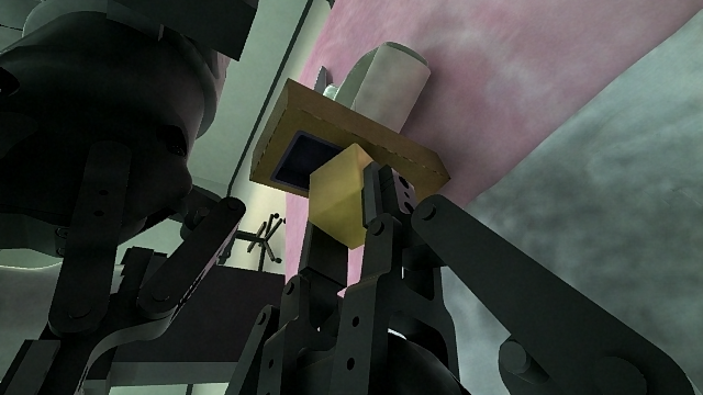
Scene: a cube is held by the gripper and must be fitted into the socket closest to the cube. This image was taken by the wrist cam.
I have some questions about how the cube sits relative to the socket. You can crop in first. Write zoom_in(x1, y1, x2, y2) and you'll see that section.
zoom_in(230, 50, 500, 320)
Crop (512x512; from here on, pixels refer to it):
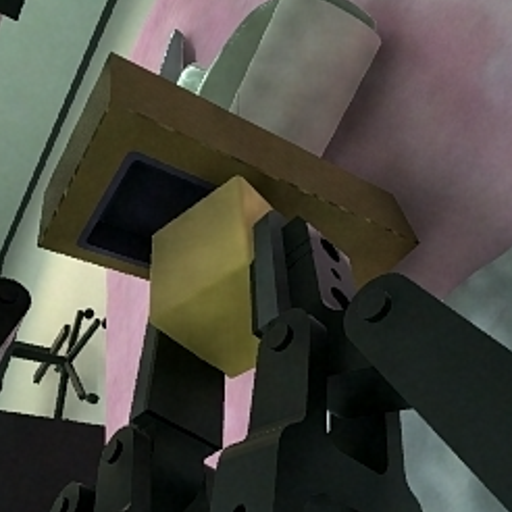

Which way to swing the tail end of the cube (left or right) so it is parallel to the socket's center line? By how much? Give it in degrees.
5.2° right

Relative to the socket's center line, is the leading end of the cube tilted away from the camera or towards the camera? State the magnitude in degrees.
4.0° away

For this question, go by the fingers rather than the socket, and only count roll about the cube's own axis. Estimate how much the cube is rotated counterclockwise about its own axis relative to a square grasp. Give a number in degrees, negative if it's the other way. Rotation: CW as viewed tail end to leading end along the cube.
-7.2

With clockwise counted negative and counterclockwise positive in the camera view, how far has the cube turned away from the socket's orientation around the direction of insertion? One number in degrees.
-18.4°

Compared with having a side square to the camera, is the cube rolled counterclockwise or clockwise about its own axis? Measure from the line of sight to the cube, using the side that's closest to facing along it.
Counterclockwise

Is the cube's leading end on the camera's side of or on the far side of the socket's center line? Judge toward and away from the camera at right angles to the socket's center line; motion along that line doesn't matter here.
Far side

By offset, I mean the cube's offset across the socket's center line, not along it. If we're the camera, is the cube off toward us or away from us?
away from us
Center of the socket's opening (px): (163, 223)
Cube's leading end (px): (230, 238)
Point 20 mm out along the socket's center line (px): (167, 274)
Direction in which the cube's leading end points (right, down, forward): [-0.05, -0.69, 0.72]
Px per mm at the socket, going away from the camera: 2.7
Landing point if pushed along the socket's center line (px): (227, 224)
